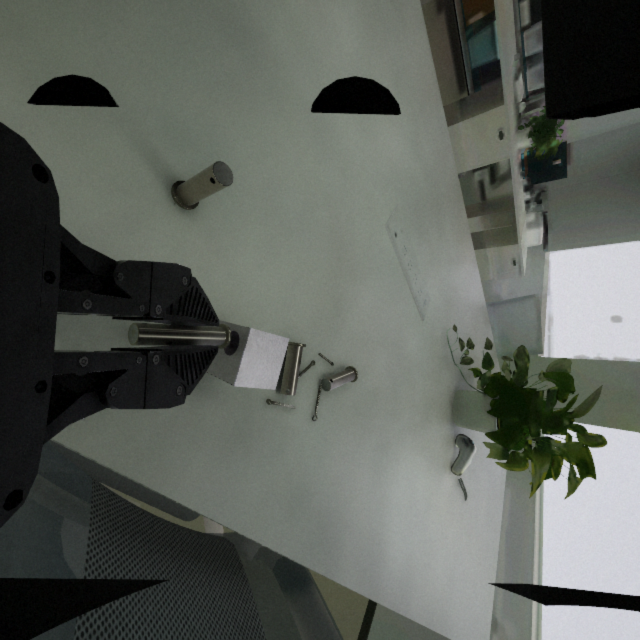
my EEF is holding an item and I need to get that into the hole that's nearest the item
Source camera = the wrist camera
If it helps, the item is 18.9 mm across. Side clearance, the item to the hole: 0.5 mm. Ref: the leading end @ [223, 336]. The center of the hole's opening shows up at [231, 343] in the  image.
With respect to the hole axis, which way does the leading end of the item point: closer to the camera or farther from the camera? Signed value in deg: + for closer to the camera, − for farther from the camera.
-6

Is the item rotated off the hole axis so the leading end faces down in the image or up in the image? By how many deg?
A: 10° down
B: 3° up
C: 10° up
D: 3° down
C

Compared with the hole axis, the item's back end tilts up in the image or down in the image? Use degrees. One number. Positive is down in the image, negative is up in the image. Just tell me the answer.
10
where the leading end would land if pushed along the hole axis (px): [235, 338]
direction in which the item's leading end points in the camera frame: [0.56, 0.06, 0.82]
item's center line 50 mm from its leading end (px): [156, 334]
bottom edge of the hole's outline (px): [228, 355]
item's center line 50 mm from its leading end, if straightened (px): [155, 320]

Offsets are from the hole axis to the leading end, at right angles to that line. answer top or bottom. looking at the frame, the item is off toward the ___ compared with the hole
top

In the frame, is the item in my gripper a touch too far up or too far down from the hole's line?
up

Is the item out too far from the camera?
No

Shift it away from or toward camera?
Away
